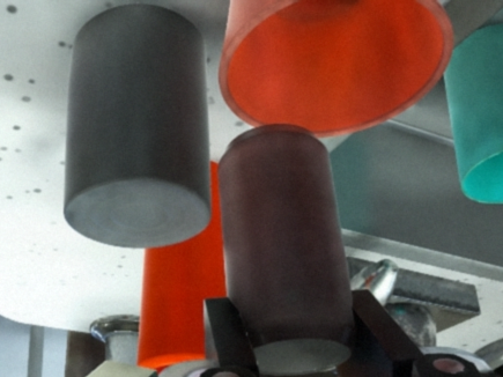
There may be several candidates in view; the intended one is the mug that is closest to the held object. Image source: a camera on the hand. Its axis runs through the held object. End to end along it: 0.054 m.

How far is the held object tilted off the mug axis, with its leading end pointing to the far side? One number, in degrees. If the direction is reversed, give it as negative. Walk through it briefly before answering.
If it were straight, the held object would be seen about 56° from end-on
It's seen about 55° from end-on
Its rear end leans 56 - 55 = 1° to the near side, so its leading end points to the far side
Answer: 1
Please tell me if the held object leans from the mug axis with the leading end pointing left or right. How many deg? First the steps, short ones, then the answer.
Leading end at (271, 153)
50 mm back along its center line: (293, 340)
If it were straight, that would be at (288, 342)
The difference has a component of 4.9 px right
At about 4.63 px/mm, that's 4.9 / 4.63 = 1.1 mm
Its rear end leans asin(1.1 / 50) = 1° that way, so its leading end points left
Answer: 1° left
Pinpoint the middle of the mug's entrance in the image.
(332, 71)
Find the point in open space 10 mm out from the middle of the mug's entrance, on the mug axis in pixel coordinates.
(337, 103)
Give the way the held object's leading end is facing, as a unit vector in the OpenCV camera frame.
[-0.02, -0.90, 0.44]
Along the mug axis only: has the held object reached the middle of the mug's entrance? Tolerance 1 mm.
no
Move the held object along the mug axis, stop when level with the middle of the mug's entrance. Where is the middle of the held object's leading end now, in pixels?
(264, 83)
